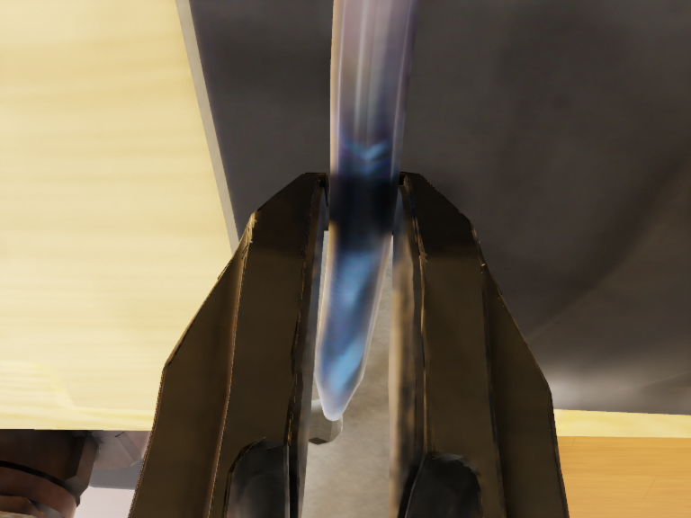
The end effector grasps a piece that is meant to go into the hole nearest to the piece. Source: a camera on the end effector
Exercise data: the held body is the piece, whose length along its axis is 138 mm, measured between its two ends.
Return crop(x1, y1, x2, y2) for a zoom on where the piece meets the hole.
crop(230, 310, 410, 490)
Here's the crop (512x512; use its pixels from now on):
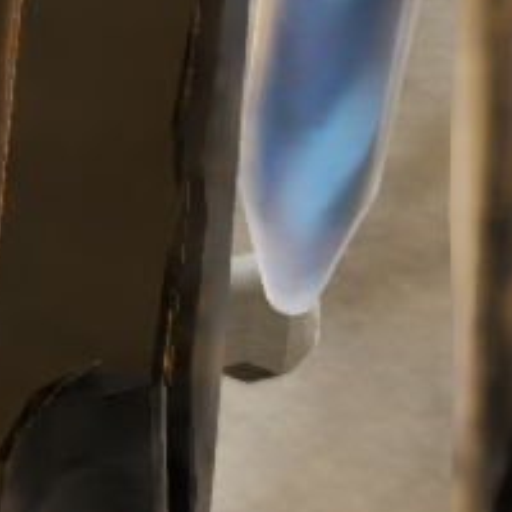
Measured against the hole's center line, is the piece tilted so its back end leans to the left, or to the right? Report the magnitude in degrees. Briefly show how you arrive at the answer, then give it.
Leading end at (292, 291)
30 mm back along its center line: (312, 90)
If it were straight, that would be at (316, 90)
The difference has a component of 3.7 px to the left
At about 15.34 px/mm, that's 3.7 / 15.34 = 0.2 mm
Its back end leans asin(0.2 / 30) = 0° that way
=> 0 degrees
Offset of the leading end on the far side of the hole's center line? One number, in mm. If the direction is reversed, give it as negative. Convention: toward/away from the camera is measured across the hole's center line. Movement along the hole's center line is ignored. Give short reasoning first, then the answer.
Leading end at (292, 291), hole at (251, 316)
Gap along the axis ≈ 4.3 mm
Pushed straight in, it lands at (289, 315)
Its miss has a component of 5.0 px further from the camera
Scale that way ≈ 11.98 px/mm
Offset = 5.0 / 11.98 = 0.4 mm
=> 0.4
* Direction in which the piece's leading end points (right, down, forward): [-0.06, 0.59, 0.80]
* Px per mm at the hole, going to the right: 12.9
